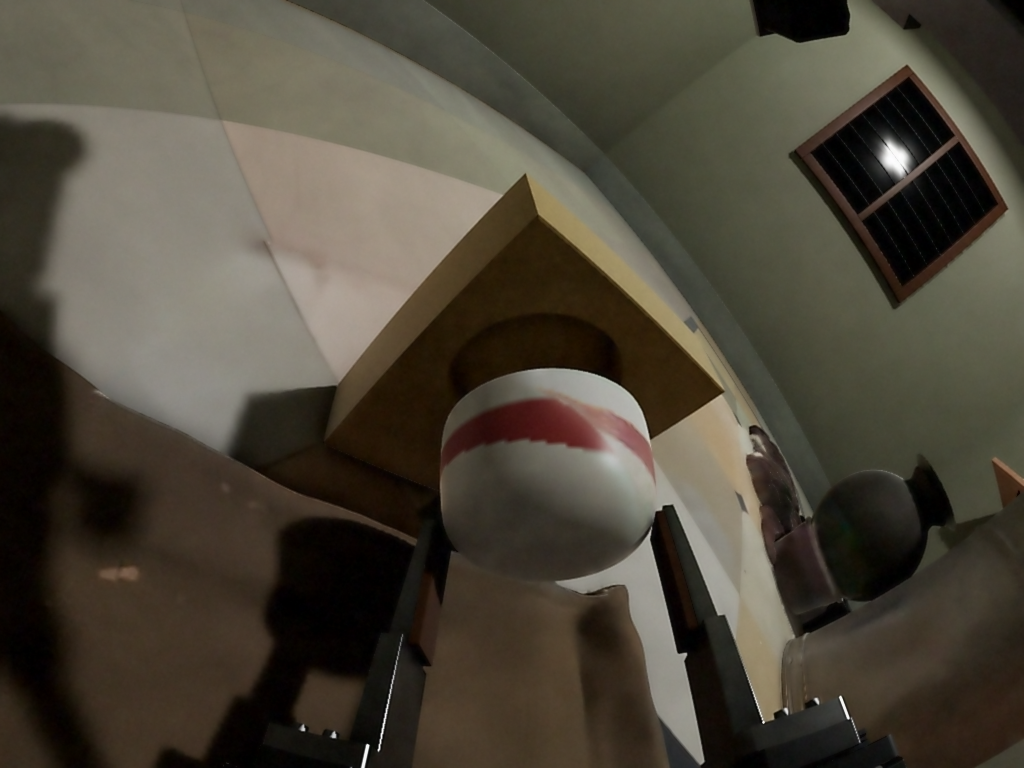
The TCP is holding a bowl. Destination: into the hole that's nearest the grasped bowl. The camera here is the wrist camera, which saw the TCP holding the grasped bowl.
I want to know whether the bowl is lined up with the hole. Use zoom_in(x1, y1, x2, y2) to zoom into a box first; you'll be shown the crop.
zoom_in(340, 170, 820, 650)
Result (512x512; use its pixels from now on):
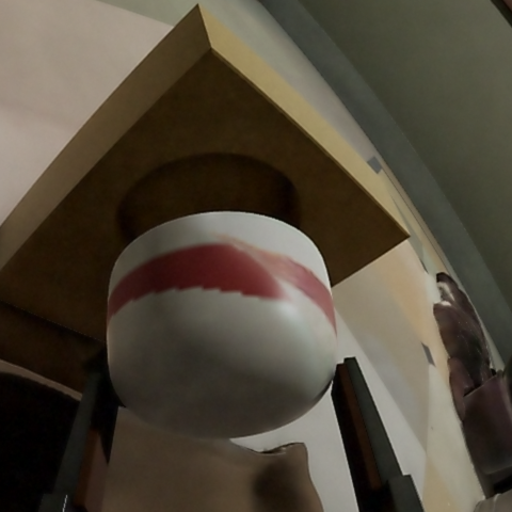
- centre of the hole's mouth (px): (209, 228)
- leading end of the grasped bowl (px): (218, 287)
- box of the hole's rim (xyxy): [113, 152, 302, 286]
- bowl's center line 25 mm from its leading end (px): (222, 347)
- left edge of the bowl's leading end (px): (114, 296)
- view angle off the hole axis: 47°
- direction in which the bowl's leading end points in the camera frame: [-0.01, -0.72, 0.69]
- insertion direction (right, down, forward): [-0.07, -0.72, 0.69]
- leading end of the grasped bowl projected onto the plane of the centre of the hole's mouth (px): (208, 223)
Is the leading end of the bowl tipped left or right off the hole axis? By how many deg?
3° right
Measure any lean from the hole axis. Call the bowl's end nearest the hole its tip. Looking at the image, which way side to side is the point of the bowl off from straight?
Right
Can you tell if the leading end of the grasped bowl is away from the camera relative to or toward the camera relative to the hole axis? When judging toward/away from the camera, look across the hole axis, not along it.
toward
